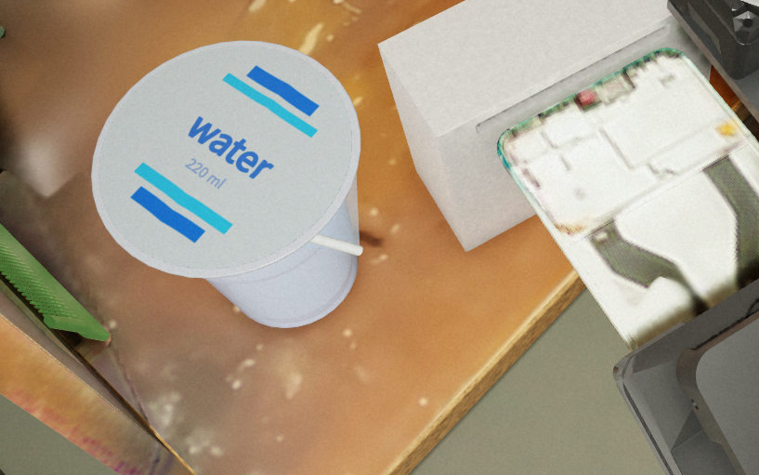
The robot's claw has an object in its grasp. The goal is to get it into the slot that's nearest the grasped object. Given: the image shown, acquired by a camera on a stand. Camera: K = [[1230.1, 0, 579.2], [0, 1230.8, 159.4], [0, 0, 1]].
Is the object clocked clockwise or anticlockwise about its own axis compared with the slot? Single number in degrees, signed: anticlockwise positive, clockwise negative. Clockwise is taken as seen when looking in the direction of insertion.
-1
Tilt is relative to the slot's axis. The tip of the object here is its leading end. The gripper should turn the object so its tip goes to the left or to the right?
So the tip goes to the right.
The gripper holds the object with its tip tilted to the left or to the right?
The tip is tilted to the left.
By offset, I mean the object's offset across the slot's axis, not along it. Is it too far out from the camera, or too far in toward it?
Too far out from the camera, 9.0 mm.
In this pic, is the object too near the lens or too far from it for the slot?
Too far
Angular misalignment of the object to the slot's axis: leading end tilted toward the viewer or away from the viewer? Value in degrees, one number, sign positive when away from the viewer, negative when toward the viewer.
4
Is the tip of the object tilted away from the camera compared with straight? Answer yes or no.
yes
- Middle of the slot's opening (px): (575, 78)
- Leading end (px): (582, 92)
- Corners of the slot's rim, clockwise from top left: (475, 125), (670, 22), (669, 34), (477, 135)
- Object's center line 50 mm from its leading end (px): (668, 204)
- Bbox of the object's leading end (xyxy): [496, 43, 664, 142]
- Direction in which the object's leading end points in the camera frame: [-0.52, -0.71, 0.47]
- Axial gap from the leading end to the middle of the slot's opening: 1.0 mm
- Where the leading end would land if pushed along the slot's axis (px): (581, 89)
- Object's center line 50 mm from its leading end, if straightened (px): (666, 210)
